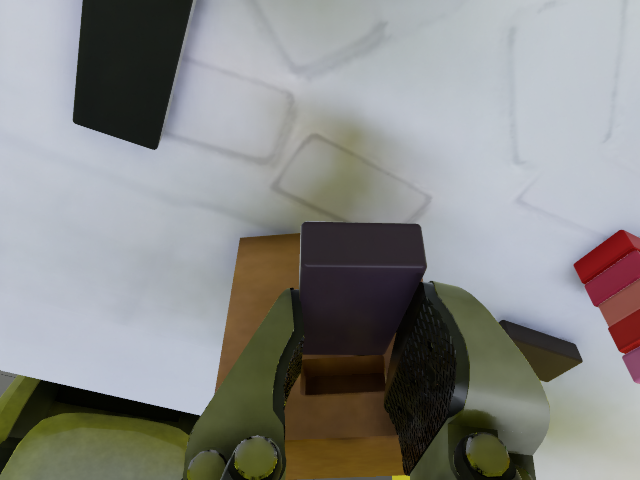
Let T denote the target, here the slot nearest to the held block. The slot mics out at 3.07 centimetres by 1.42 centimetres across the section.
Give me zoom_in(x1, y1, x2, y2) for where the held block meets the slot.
zoom_in(210, 100, 500, 390)
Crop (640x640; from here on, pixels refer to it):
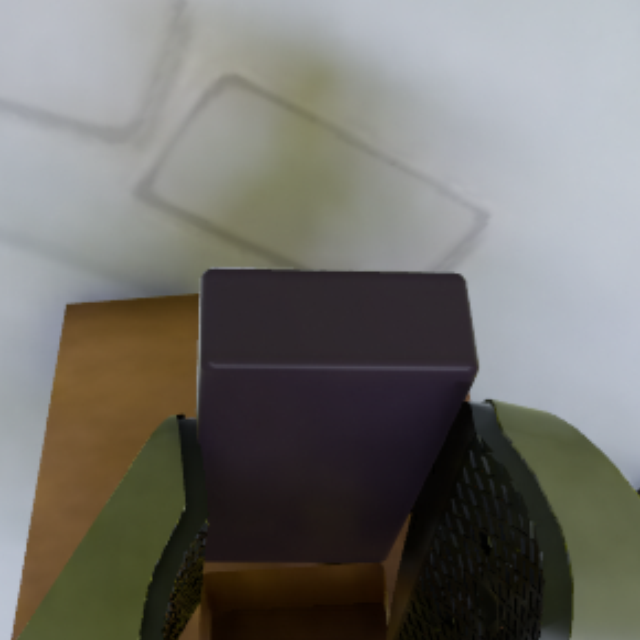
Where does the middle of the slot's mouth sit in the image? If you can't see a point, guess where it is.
[293, 606]
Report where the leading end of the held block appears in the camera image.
[288, 524]
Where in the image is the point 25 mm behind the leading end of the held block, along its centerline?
[305, 455]
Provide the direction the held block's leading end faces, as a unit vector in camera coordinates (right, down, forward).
[-0.05, 0.54, 0.84]
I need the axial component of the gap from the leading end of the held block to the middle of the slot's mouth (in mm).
18.0 mm
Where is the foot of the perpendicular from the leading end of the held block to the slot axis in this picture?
[284, 547]
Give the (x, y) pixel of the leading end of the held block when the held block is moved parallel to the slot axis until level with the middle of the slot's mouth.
[297, 584]
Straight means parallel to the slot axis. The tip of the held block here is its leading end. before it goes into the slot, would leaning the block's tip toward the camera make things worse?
no
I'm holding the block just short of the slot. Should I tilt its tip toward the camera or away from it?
Toward the camera.
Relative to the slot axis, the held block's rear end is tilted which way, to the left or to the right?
right
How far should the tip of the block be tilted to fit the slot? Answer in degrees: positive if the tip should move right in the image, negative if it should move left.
+8°
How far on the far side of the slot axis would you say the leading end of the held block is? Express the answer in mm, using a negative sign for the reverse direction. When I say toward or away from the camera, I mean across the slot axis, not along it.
+3.8
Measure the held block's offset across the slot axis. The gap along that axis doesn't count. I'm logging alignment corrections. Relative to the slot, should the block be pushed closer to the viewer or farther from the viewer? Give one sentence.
It should be pushed closer to the viewer.
